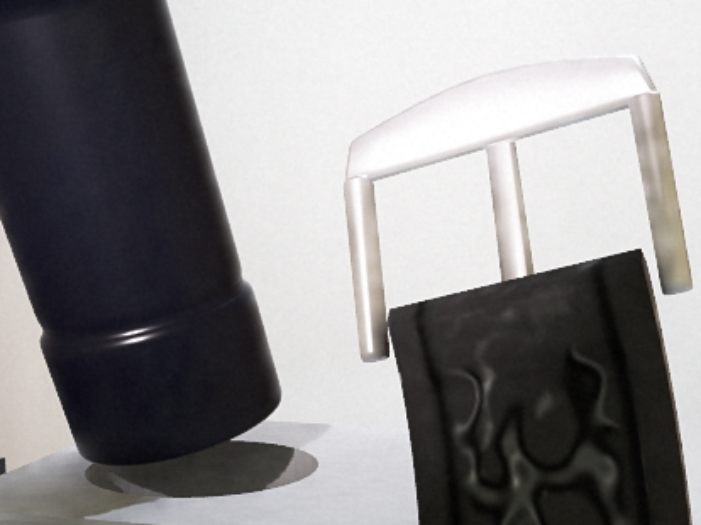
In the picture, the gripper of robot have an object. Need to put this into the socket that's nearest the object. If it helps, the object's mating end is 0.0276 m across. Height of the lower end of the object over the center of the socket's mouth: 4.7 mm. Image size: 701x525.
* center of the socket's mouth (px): (204, 466)
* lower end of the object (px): (183, 422)
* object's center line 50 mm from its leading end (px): (62, 42)
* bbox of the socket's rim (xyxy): [85, 440, 318, 497]
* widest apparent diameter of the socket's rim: 234 px
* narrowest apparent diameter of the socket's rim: 56 px
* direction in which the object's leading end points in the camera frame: [0.18, 0.91, 0.37]
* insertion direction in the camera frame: [-0.03, 0.98, 0.19]
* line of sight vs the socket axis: 75.6°
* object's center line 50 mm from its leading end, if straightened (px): (171, 38)
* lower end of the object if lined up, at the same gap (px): (203, 431)
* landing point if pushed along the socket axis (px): (184, 455)
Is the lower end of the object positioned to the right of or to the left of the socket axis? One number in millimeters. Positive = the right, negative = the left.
-2.6
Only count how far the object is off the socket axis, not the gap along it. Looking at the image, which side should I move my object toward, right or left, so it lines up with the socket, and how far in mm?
Right, 2.6 mm
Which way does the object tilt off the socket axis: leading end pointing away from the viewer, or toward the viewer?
away
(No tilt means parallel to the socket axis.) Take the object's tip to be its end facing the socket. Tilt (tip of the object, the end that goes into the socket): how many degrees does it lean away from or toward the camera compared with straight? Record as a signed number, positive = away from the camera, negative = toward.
7.2°
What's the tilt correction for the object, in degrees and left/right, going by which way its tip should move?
14.4° left
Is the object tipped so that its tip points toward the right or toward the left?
Its tip points toward the right.
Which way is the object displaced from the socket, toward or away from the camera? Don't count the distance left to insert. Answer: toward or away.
away
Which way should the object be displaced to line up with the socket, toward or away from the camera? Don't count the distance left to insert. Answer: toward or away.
toward
